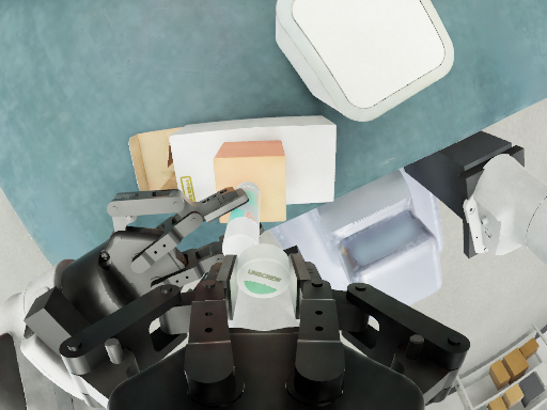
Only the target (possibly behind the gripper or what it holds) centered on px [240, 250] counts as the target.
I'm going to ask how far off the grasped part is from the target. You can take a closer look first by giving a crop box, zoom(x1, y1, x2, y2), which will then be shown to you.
zoom(230, 190, 380, 340)
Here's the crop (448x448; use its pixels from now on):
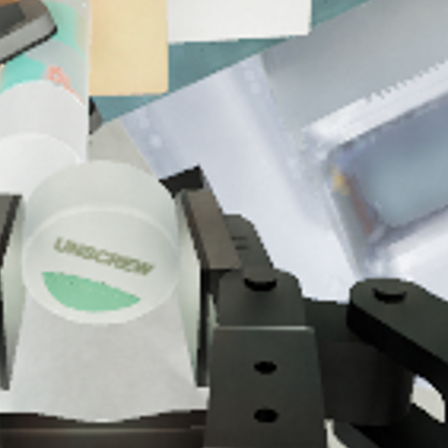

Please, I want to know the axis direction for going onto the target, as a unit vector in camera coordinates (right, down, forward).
[-0.02, -0.44, 0.90]

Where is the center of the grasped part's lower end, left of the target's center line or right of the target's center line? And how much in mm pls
Right, 15 mm

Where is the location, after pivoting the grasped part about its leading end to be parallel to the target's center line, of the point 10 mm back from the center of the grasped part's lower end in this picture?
(100, 256)

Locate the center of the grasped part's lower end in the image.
(100, 224)

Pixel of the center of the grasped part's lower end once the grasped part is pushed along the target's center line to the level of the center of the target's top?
(100, 173)

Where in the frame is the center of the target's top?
(31, 181)

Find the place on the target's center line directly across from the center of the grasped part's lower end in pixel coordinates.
(24, 232)

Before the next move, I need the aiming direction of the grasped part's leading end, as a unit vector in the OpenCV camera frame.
[-0.04, -0.45, 0.89]

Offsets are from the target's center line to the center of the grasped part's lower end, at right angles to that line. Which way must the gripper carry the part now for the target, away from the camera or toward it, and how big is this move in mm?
Away from the camera, 4 mm.

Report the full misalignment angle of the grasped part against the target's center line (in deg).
1 degree
